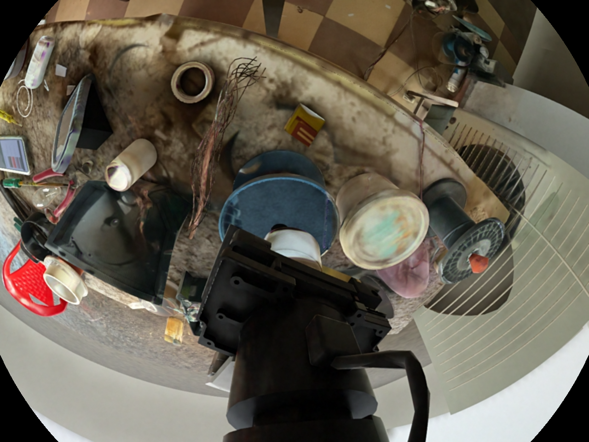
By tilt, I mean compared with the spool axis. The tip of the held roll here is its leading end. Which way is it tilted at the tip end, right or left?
right

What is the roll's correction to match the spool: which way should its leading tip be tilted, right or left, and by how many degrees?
Left, 13 degrees

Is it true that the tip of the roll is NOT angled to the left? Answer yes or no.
yes

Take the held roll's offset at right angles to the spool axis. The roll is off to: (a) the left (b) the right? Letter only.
b

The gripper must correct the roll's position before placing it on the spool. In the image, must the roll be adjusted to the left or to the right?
To the left

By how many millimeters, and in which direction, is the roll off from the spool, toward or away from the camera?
9.8 mm toward the camera

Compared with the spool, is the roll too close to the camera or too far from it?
Too close

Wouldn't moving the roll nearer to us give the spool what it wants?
No
